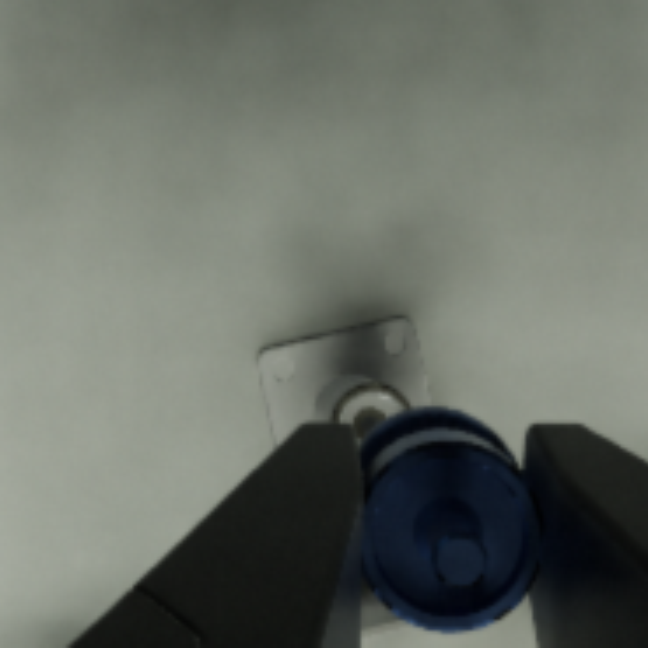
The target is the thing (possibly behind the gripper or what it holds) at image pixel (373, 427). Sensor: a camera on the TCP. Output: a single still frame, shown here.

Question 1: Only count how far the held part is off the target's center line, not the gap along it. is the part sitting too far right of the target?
yes
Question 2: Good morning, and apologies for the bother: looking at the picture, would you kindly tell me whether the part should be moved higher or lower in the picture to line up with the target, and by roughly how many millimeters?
Higher, by 3 mm
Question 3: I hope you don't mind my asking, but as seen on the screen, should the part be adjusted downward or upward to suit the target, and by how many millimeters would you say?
Upward, 3 mm
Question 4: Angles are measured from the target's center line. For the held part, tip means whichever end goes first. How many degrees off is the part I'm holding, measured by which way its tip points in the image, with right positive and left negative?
6.5°
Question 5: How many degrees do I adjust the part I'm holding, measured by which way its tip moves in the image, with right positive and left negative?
-6.5°
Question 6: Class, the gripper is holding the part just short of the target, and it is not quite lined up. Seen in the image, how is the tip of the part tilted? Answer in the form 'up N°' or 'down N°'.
up 2.6°
